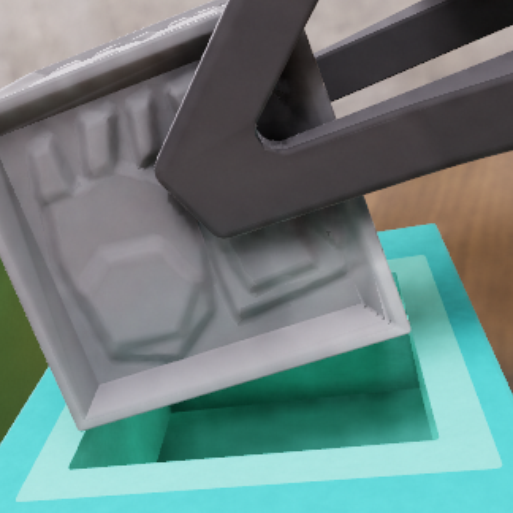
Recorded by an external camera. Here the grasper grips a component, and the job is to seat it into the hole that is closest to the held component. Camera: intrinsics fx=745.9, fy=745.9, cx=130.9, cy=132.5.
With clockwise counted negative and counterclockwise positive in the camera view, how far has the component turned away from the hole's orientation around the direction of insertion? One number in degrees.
+7°
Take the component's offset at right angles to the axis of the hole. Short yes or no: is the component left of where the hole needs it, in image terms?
Yes
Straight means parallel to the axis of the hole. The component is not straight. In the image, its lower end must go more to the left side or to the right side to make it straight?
left
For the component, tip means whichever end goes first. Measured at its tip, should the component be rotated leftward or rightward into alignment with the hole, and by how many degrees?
Leftward, 7°
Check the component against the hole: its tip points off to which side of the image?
Right
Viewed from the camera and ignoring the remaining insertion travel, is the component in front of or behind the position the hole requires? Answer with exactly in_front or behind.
behind
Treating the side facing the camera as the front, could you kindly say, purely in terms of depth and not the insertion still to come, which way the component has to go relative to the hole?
Toward the front
